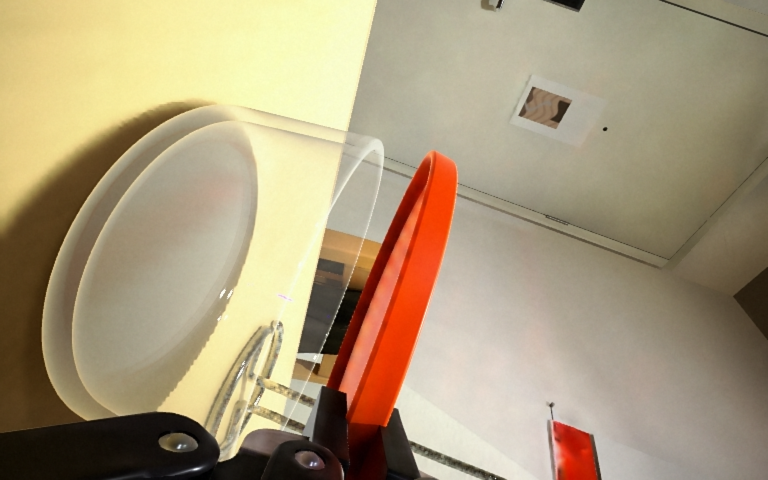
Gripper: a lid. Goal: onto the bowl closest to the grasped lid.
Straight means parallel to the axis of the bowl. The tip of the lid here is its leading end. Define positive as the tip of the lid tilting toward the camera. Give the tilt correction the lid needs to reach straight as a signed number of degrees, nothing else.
-5
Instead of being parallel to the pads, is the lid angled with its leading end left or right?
left
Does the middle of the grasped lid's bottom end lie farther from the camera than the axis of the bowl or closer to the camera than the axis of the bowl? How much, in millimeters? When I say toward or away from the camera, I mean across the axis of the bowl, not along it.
Hard to tell from this view: somewhere between 8.0 mm closer and 8.0 mm farther. I'd look again from closer, or from another side.
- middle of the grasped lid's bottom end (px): (357, 324)
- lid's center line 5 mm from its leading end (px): (368, 328)
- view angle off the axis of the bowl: 83 deg
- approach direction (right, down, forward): [-0.93, -0.36, 0.04]
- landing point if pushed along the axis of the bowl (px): (321, 310)
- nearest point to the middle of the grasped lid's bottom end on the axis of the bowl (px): (359, 320)
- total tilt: 5 deg
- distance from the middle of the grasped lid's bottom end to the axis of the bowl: 2.7 mm
